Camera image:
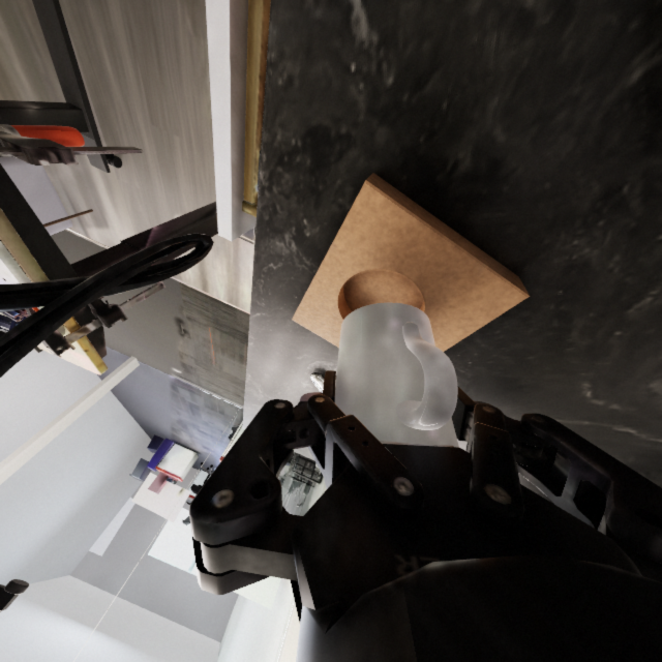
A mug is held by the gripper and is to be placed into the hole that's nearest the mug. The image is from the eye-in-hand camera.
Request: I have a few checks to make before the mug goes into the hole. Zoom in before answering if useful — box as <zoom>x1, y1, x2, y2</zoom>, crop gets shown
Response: <zoom>270, 200, 520, 450</zoom>
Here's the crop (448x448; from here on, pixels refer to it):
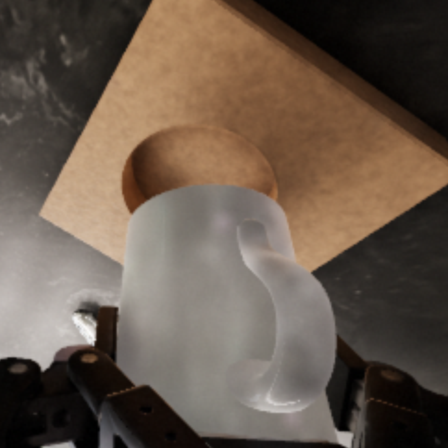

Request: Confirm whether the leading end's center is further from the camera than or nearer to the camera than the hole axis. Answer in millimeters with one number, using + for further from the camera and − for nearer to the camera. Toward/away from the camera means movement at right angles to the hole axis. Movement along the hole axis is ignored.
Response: -1

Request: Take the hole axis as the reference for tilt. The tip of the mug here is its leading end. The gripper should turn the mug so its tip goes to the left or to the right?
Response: So the tip goes to the right.

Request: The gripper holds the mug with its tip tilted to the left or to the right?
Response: The tip is tilted to the left.

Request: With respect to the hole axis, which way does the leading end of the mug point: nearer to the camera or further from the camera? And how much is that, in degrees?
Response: 18.6° nearer

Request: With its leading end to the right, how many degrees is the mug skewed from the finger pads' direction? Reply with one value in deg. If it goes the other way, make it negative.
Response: 0.3

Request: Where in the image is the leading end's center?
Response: [203, 226]

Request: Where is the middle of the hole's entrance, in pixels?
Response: [194, 194]

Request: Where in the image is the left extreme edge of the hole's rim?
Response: [121, 180]

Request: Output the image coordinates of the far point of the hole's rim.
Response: [183, 248]

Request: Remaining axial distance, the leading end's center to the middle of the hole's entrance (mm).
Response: 22 mm

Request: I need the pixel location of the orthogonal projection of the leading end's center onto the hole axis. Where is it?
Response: [187, 224]

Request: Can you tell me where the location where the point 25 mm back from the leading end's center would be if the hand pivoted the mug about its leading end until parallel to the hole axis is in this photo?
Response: [195, 268]

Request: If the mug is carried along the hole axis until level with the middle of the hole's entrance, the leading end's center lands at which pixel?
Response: [210, 195]
